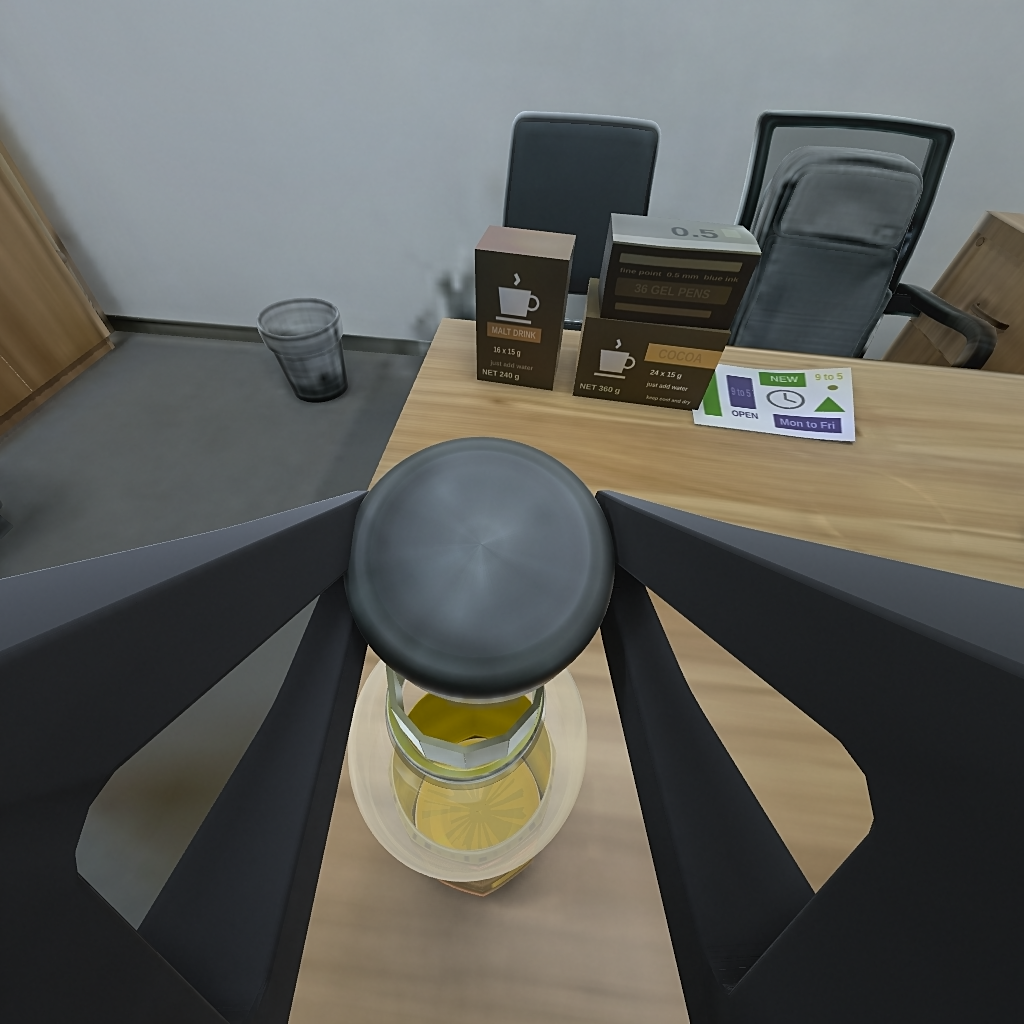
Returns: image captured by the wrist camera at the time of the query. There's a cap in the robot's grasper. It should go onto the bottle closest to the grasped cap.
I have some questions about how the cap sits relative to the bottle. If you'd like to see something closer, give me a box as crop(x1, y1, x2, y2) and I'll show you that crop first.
crop(250, 400, 770, 920)
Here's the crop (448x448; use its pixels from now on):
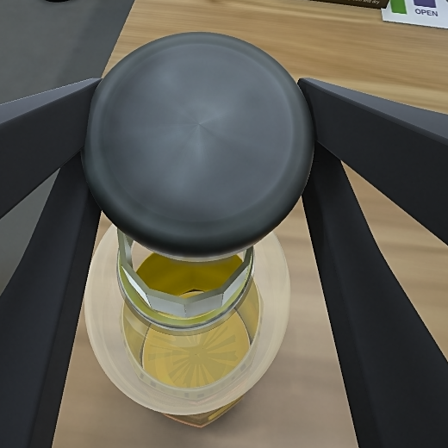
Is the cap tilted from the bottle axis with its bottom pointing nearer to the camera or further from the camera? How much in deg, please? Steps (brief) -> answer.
If it were straight, the cap would be seen about 32° from end-on
It's seen about 16° from end-on
Its top leans 32 - 16 = 16° nearer to the camera, so its bottom points further from the camera
=> further, 16°
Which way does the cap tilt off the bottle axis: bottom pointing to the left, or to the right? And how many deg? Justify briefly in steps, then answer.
Bottom at (200, 154)
10 mm back along its center line: (199, 139)
If it were straight, that would be at (199, 126)
The difference has a component of 1.0 px to the left
At about 5.28 px/mm, that's 1.0 / 5.28 = 0.2 mm
Its top leans asin(0.2 / 10) = 1° that way, so its bottom points to the right
=> right, 1°
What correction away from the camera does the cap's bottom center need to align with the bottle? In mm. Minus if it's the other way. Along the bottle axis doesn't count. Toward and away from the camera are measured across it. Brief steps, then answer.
Bottom at (200, 154), bottle at (187, 228)
Gap along the axis ≈ 28.8 mm
Pushed straight on, it lands at (200, 212)
Its miss has a component of 15.0 px further from the camera
Scale that way ≈ 3.67 px/mm
Offset = 15.0 / 3.67 = 4.1 mm
=> -4.1
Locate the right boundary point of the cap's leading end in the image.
(297, 148)
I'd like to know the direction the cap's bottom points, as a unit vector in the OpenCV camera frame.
[-0.05, 0.42, 0.91]
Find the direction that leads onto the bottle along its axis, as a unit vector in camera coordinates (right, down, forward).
[-0.04, 0.65, 0.76]
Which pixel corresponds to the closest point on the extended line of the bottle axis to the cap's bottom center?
(183, 172)
